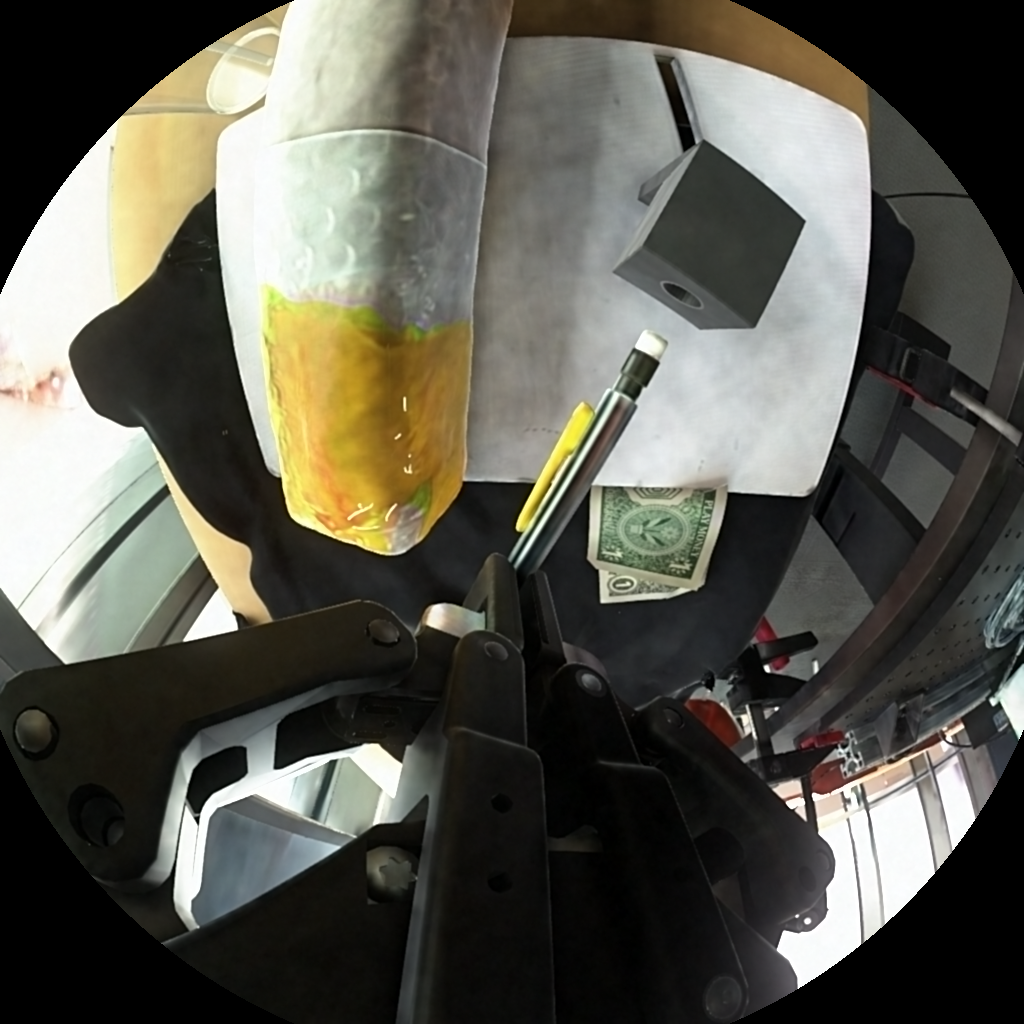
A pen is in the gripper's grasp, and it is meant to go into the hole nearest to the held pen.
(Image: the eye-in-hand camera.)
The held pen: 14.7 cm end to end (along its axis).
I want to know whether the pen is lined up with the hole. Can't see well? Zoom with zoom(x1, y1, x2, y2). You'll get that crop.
zoom(530, 250, 730, 450)
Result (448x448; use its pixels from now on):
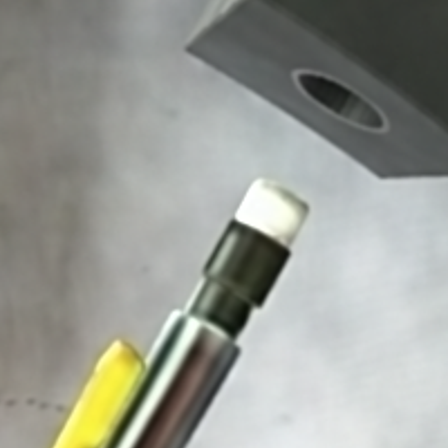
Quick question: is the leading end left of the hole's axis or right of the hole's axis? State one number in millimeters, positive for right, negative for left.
0
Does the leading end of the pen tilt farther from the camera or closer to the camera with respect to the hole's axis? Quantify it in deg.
0 deg
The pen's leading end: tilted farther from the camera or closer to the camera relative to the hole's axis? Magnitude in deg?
0 deg
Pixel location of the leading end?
[285, 192]
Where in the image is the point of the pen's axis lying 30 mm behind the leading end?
[143, 440]
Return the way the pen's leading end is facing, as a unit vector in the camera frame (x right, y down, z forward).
[0.45, -0.81, -0.38]
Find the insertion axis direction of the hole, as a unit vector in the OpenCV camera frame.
[0.45, -0.80, -0.39]
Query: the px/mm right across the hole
9.7
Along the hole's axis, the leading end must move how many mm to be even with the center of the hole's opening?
13 mm
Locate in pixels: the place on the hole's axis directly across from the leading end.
[286, 197]
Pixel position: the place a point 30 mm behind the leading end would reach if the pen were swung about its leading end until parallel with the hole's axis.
[142, 439]
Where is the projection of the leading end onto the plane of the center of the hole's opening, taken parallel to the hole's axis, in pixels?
[339, 94]
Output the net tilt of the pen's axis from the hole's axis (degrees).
1 deg
